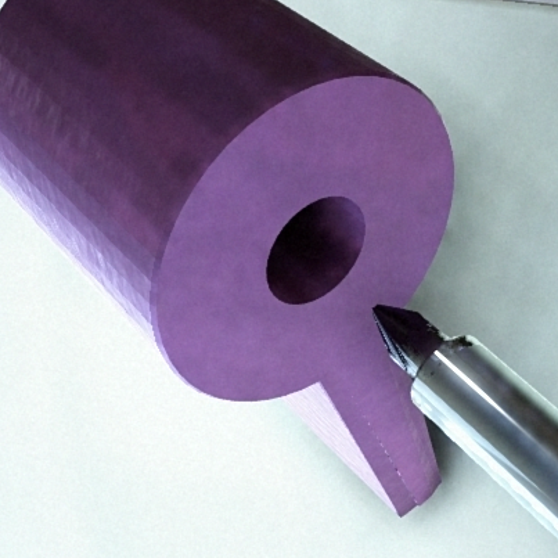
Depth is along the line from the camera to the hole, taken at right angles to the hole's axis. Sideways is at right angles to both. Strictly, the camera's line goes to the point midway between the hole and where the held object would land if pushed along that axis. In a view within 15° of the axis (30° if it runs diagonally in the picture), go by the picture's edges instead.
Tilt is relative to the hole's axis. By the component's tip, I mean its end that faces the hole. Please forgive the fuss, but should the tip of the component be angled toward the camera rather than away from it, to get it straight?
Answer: No

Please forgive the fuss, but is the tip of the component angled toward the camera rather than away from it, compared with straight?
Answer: Yes

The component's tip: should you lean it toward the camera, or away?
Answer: away

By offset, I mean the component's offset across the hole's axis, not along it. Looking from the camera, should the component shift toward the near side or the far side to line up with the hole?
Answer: Near side

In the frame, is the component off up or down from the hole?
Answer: down

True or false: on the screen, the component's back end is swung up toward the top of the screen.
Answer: False

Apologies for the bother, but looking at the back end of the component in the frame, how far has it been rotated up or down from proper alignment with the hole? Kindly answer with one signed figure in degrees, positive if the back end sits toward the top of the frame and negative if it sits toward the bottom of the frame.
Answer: -2°

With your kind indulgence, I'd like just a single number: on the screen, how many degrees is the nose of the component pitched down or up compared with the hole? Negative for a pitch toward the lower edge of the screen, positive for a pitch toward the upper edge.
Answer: +2°
